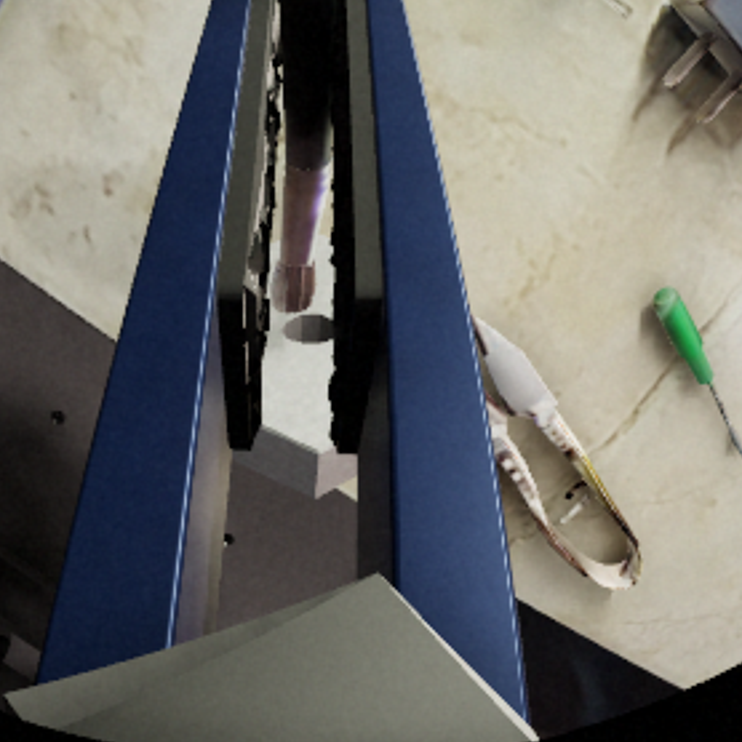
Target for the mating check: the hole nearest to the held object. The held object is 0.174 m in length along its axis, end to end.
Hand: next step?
Tilt the held object's tail end 9 degrees away from the viewer, pivoting on its leading end. Move the held object 4 mm to the right. Then slide it straight in.
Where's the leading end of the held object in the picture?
[291, 309]
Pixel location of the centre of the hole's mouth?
[312, 328]
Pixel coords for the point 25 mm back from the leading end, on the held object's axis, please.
[294, 232]
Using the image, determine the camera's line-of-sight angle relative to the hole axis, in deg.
38
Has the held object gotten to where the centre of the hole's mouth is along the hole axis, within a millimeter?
No
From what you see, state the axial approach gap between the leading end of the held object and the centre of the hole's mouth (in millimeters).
5
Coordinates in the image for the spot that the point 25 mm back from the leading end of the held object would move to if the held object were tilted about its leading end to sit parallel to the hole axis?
[293, 214]
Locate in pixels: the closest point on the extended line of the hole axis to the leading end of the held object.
[313, 312]
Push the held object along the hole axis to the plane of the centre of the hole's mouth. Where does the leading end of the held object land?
[290, 325]
